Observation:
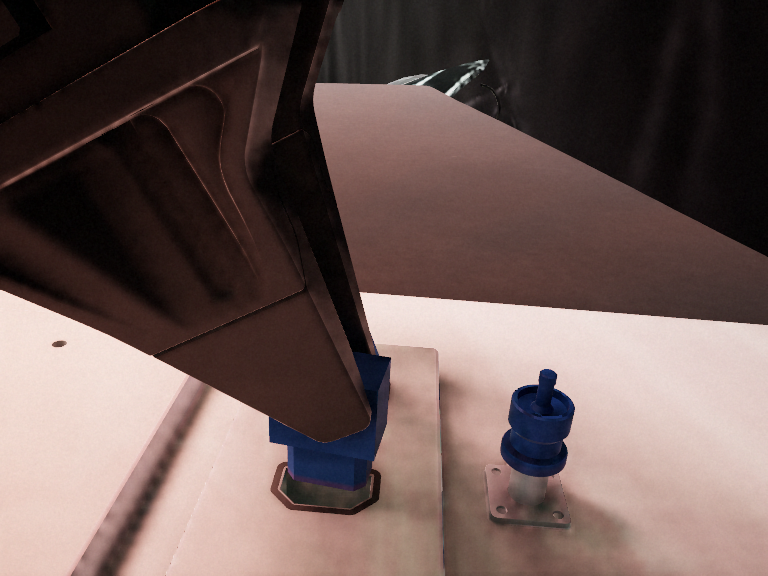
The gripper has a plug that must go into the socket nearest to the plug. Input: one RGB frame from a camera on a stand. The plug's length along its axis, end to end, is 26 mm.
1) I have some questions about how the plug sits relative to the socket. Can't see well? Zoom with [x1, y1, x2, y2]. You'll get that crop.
[200, 396, 380, 576]
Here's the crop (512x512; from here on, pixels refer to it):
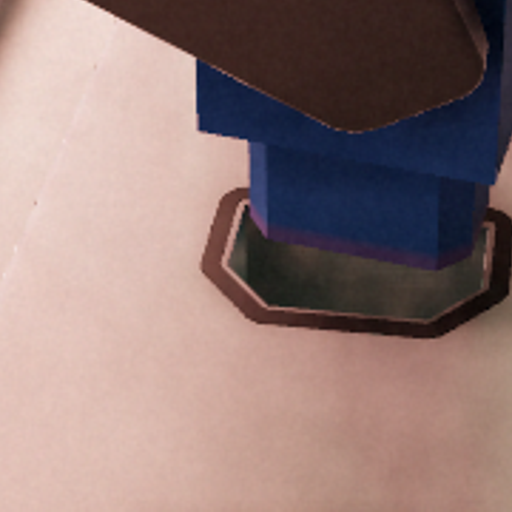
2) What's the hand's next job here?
It's lined up and straight, so push it straight in.
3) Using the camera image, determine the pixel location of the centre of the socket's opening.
(357, 261)
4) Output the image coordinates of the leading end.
(366, 218)
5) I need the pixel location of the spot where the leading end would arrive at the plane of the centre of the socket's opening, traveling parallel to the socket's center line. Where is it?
(365, 257)
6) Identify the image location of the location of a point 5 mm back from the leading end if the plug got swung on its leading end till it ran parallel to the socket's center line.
(368, 163)
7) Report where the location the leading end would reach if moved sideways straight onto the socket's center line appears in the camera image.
(358, 221)
